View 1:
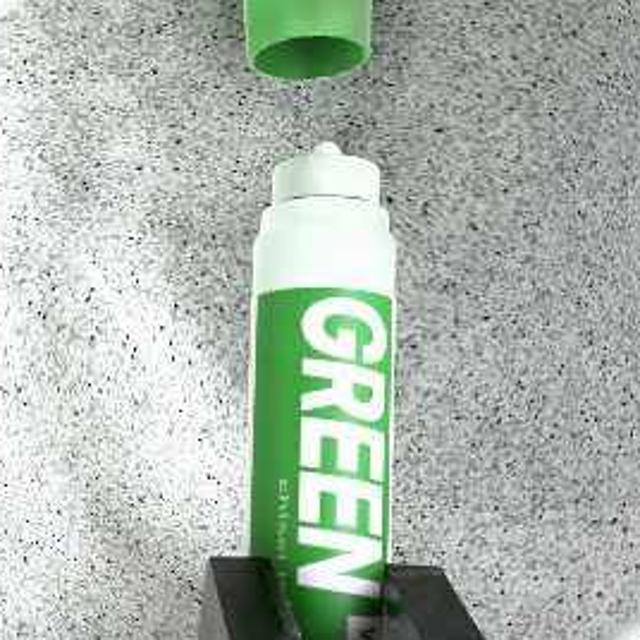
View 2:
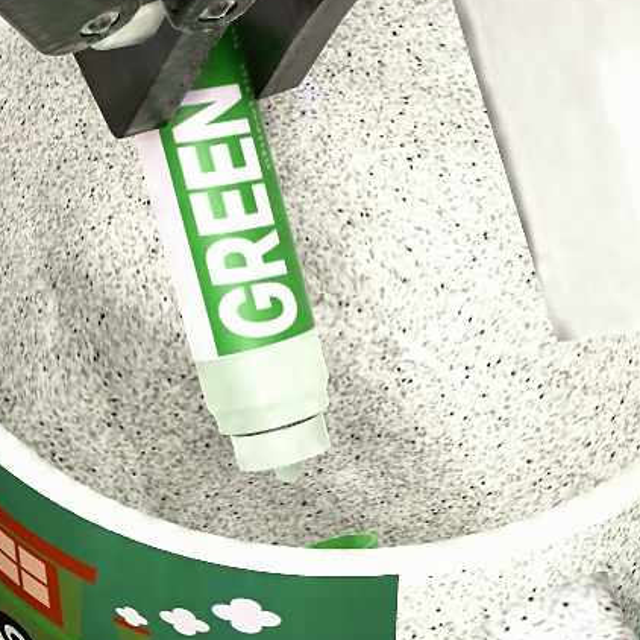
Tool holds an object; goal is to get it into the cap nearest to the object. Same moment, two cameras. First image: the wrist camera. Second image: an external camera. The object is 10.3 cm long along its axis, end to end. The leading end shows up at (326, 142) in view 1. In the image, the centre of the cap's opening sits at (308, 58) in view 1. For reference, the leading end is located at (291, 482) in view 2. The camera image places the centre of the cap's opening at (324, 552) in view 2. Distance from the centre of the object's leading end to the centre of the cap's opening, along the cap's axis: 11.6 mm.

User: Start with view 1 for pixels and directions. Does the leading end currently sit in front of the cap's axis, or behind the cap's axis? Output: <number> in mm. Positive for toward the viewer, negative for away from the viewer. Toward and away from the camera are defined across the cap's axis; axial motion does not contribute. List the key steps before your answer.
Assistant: View 1: leading end at (326, 142), cap at (308, 58)
View 2: leading end at (291, 482), cap at (324, 552)
Let g be the gap along the axis, d the offset away from view 1's camera, and s the offset to the right in view 1
s ≈ 1.9 mm
In view 1 it looks 10.7 mm out along the axis: 0.93 g + 0.37 d = 10.7
In view 2 it looks -1.5 mm across the axis (right is positive): -0.58 d - 0.81 s = -1.5
Solving: g = 11.5 mm, d = -0.1 mm
Final answer: 0.1

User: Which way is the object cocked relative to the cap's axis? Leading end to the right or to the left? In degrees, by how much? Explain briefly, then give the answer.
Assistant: Leading end at (326, 142)
50 mm back along its center line: (316, 531)
If it were straight, that would be at (339, 532)
The difference has a component of 22.4 px to the left
At about 8.14 px/mm, that's 22.4 / 8.14 = 2.8 mm
Its back end leans asin(2.8 / 50) = 3° that way, so its leading end points to the right
Final answer: 3° right

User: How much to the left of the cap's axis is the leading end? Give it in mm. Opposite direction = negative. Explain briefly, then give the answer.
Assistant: Leading end at (326, 142), cap at (308, 58)
Gap along the axis ≈ 11.6 mm
Pushed straight in, it lands at (323, 56)
Its miss has a component of 15.0 px to the right
Scale that way ≈ 7.8 px/mm
Offset = 15.0 / 7.8 = 1.9 mm
Final answer: -1.9
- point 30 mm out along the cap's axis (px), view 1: (315, 284)
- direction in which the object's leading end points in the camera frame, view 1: [0.05, -0.99, 0.12]
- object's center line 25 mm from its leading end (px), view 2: (247, 313)
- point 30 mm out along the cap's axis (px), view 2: (262, 355)
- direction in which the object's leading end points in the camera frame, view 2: [0.24, 0.95, 0.17]
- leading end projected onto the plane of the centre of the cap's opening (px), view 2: (315, 557)

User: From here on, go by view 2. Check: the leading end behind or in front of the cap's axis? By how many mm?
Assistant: 1.2 mm in front

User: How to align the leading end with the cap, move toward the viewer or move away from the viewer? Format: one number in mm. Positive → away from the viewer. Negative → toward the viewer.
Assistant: 1.2
